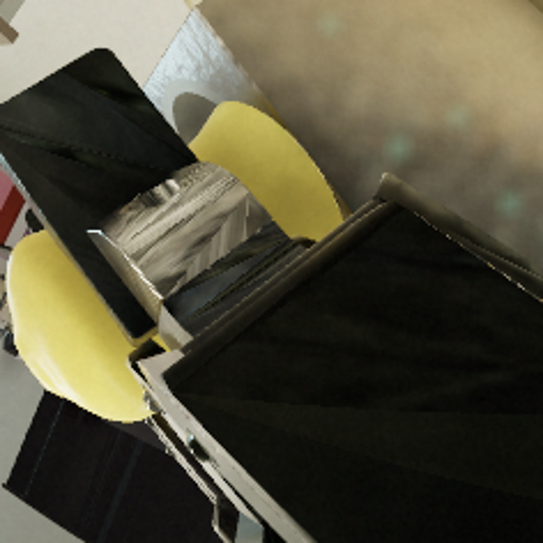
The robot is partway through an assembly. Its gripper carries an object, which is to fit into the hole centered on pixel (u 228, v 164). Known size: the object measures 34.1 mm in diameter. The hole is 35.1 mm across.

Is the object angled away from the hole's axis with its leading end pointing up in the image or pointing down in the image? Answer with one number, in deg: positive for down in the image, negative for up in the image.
4
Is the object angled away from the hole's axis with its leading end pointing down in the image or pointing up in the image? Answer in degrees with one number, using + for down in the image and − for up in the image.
4
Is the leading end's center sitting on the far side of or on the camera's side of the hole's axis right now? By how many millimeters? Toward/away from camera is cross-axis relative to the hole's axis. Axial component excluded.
Camera's side, 21 mm
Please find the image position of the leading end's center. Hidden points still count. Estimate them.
(276, 188)
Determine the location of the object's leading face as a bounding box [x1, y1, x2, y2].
[213, 99, 349, 270]
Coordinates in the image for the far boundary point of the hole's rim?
(209, 184)
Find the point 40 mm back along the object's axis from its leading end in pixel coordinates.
(80, 332)
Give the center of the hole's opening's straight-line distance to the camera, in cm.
12.5 cm
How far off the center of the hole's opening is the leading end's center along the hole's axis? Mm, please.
4 mm
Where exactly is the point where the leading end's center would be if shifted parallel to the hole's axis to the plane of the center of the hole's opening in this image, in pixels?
(294, 173)
